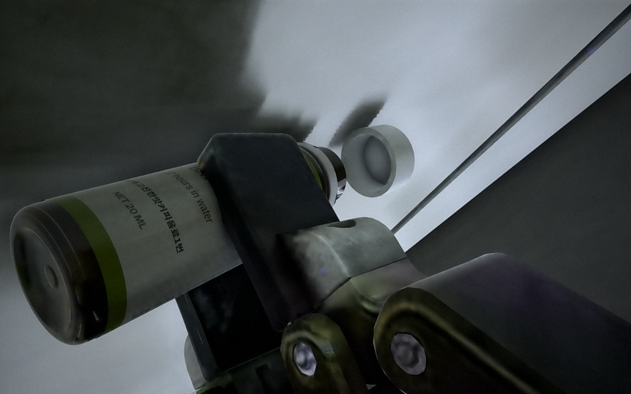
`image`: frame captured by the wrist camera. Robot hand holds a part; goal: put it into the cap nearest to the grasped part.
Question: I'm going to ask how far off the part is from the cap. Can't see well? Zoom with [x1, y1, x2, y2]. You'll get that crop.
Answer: [110, 0, 460, 350]
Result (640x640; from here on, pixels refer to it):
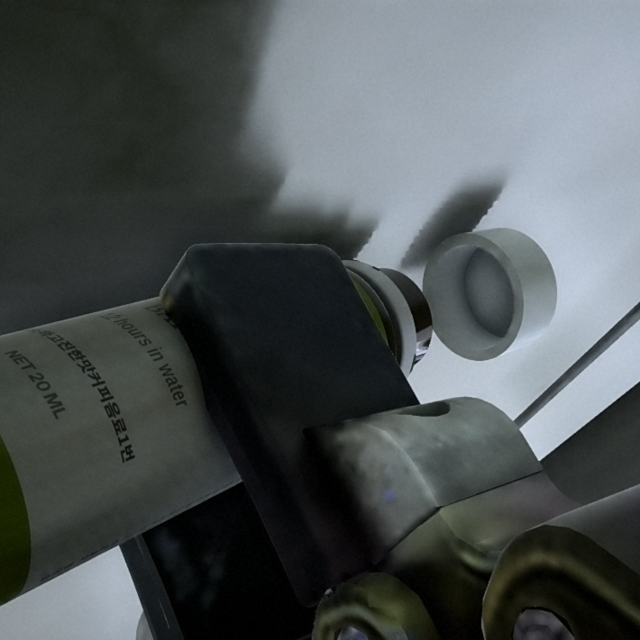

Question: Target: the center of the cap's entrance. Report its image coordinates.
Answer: (470, 298)

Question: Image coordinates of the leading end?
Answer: (389, 319)

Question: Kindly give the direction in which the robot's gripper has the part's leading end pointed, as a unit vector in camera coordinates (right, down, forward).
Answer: [0.59, -0.26, 0.77]

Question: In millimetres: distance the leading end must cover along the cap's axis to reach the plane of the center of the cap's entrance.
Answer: 16 mm

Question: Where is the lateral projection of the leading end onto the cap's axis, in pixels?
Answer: (403, 316)

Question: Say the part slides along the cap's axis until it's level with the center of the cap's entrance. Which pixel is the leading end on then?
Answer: (456, 301)

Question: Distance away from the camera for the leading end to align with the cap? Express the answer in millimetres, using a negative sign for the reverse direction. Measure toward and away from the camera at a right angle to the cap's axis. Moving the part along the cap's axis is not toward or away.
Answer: -3

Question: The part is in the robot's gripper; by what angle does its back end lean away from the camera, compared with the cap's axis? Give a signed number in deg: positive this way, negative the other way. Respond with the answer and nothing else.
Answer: -8

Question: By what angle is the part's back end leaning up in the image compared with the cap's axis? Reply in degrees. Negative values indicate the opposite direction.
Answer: -3

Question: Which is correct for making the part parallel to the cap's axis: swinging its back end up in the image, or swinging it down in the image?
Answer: Up
